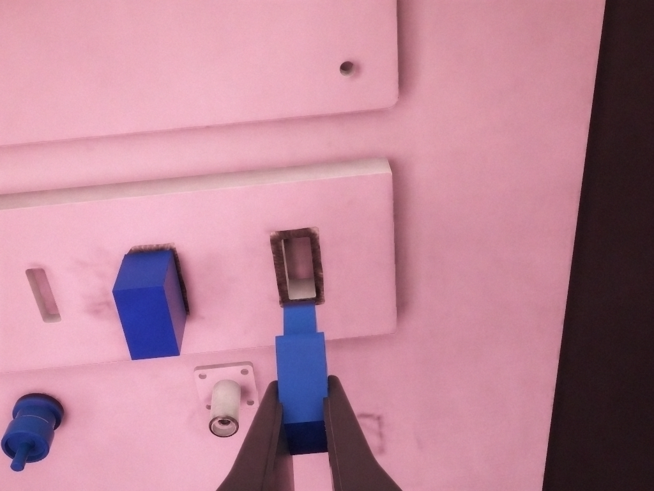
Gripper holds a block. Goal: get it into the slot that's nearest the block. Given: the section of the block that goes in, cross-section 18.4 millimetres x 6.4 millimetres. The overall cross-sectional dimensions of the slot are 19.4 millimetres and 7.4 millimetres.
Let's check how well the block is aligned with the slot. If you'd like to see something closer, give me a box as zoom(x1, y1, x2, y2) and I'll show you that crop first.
zoom(140, 130, 490, 480)
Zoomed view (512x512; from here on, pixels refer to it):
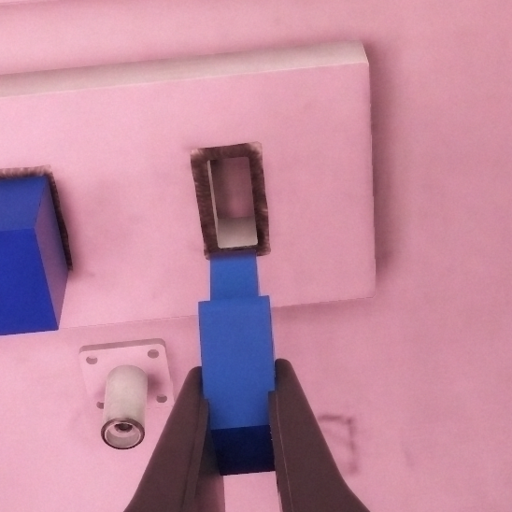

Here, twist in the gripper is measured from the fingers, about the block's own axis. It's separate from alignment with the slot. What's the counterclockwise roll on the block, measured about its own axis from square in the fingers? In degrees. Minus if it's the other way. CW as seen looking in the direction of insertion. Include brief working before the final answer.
Across its leading end, its midline runs from [216, 298] to [260, 294]
Square in the fingers, that would run from [216, 299] to [260, 294]
So it's rolled about 1° clockwise
Final answer: -1

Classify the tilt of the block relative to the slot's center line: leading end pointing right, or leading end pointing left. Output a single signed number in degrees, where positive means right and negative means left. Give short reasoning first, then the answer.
Leading end at [238, 296]
20 mm back along its center line: [243, 408]
If it were straight, that would be at [243, 394]
The difference has a component of 1.4 px left
At about 7.75 px/mm, that's 1.4 / 7.75 = 0.2 mm
Its rear end leans asin(0.2 / 20) = 1° that way, so its leading end points right
Final answer: +1

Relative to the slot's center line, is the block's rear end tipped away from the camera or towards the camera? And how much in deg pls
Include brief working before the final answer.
Leading end at [238, 296]
20 mm back along its center line: [243, 408]
If it were straight, that would be at [243, 394]
The difference has a component of 14.6 px away from the camera
At about 5.67 px/mm, that's 14.6 / 5.67 = 2.6 mm
Its rear end leans asin(2.6 / 20) = 7° that way, so its leading end points towards the camera
Final answer: 7 degrees away

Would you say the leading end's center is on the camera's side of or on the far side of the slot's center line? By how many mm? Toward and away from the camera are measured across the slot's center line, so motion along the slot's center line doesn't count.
6.0 mm to the camera's side

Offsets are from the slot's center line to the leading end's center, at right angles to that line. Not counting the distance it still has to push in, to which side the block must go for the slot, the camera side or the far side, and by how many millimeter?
To the far side, 6.0 mm.

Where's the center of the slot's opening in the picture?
[233, 204]

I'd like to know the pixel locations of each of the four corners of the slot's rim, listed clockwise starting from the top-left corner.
[205, 160], [249, 155], [258, 247], [217, 251]

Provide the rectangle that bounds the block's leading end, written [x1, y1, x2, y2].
[209, 248, 265, 341]

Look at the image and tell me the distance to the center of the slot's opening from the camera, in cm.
17.9 cm

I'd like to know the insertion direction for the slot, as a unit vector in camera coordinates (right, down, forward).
[-0.06, -0.52, 0.85]

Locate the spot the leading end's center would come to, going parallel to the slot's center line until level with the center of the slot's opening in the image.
[231, 176]
